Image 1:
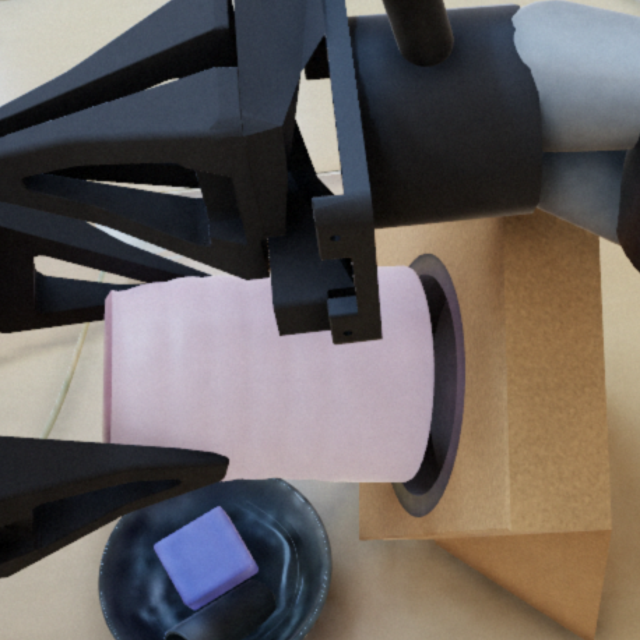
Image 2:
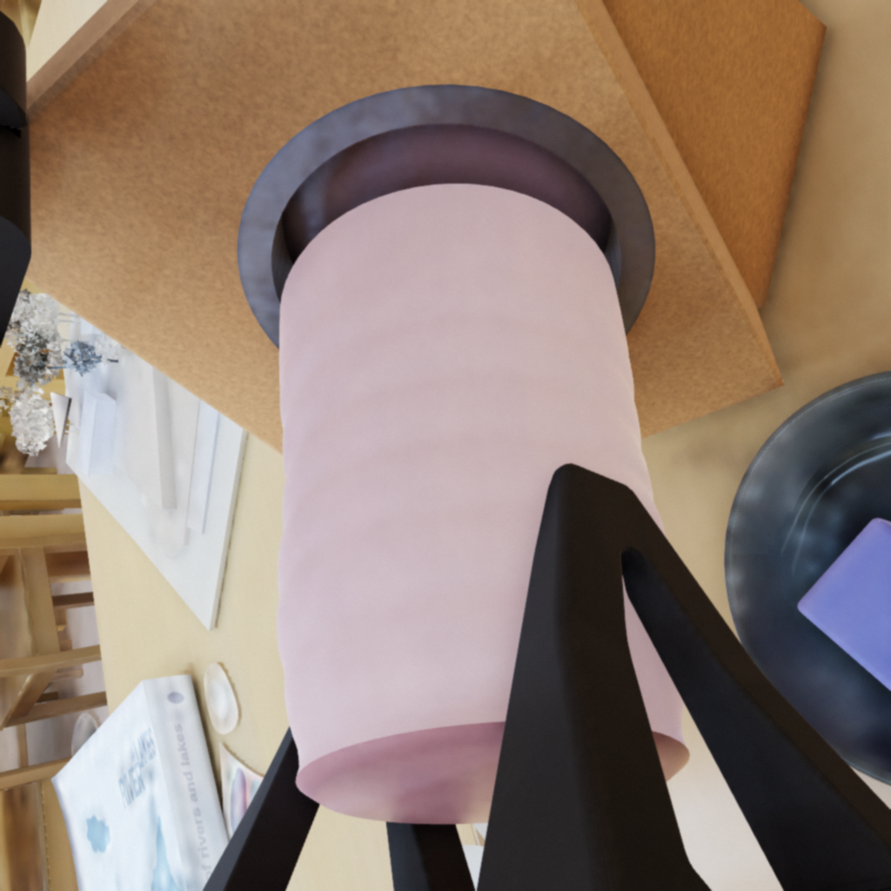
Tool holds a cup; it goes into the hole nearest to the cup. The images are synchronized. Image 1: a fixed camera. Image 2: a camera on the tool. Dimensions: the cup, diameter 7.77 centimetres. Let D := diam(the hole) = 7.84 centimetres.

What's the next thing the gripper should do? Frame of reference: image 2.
Swing the cup's rear end 3° left, pivoting on its leading end. Shift the cup 1 mm left and 9 mm closer to the camera. Then guide it straight in.
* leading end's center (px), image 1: (405, 373)
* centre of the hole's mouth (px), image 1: (418, 384)
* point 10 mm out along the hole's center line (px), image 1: (391, 383)
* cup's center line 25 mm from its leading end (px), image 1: (336, 373)
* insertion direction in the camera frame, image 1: [0.93, 0.05, 0.37]
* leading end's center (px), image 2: (448, 323)
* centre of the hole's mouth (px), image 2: (446, 285)
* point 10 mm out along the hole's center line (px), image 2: (446, 316)
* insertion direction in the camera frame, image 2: [0.00, -0.79, 0.61]
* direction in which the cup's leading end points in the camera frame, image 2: [-0.05, -0.81, 0.58]
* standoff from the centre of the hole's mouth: 2 mm
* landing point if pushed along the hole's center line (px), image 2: (448, 316)
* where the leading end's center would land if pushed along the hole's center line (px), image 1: (411, 373)
